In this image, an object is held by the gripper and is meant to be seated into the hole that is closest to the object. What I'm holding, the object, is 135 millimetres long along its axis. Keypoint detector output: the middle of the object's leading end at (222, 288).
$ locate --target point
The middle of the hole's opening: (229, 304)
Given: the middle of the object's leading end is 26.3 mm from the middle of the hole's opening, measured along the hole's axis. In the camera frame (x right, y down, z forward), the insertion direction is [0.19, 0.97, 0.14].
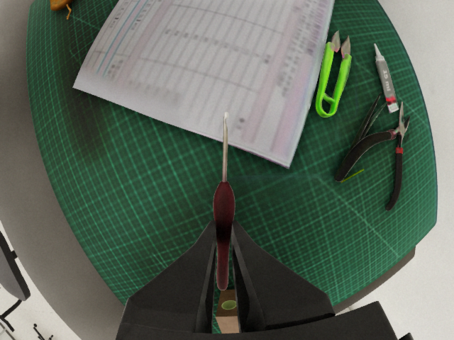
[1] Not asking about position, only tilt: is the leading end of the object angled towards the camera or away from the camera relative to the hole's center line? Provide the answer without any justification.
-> away
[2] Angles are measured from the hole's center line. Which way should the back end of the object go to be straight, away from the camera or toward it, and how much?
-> Away from the camera, 18 degrees.
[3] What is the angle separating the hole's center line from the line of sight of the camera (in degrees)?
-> 43
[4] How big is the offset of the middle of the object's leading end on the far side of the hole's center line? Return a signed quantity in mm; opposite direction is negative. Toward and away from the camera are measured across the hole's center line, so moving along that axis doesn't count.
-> -4
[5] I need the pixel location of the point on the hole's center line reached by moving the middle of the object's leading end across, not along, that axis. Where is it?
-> (223, 285)
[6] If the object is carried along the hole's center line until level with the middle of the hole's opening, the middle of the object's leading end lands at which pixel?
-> (228, 308)
